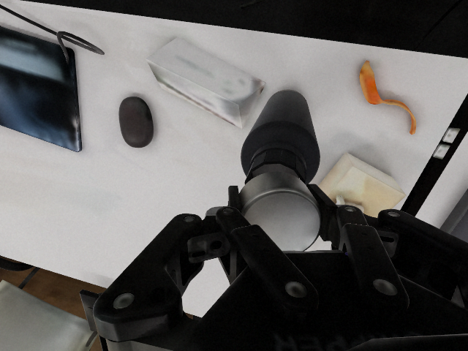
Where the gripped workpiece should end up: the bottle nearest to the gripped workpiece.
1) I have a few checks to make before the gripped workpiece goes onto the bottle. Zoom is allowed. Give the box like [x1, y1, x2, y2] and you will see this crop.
[230, 130, 370, 270]
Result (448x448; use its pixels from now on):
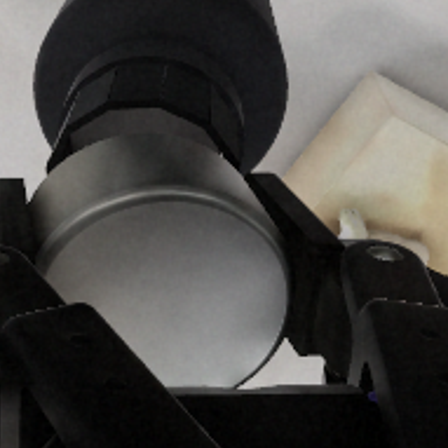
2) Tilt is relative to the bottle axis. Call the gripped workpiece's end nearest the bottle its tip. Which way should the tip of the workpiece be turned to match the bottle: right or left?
Right
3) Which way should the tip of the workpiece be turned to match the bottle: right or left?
Right
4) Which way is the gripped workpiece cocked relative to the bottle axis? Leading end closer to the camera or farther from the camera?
farther
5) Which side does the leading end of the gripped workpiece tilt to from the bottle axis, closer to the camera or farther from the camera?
farther
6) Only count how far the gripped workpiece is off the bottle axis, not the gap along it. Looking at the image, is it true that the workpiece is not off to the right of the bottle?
No
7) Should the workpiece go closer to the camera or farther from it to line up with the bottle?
Closer
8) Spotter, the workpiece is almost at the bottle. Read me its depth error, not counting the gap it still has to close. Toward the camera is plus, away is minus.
-3.7 mm
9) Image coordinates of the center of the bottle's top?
[141, 188]
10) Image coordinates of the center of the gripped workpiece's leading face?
[138, 243]
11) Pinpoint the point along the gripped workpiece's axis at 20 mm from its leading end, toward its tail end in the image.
[155, 298]
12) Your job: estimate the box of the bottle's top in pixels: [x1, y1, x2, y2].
[45, 99, 241, 267]
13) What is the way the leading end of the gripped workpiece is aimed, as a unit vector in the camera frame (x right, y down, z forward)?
[-0.01, -0.39, 0.92]
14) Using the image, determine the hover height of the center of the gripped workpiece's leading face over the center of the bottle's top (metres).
0.0168 m
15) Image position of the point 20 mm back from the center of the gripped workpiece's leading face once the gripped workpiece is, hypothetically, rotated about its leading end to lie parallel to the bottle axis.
[130, 303]
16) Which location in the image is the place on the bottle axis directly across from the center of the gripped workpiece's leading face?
[135, 228]
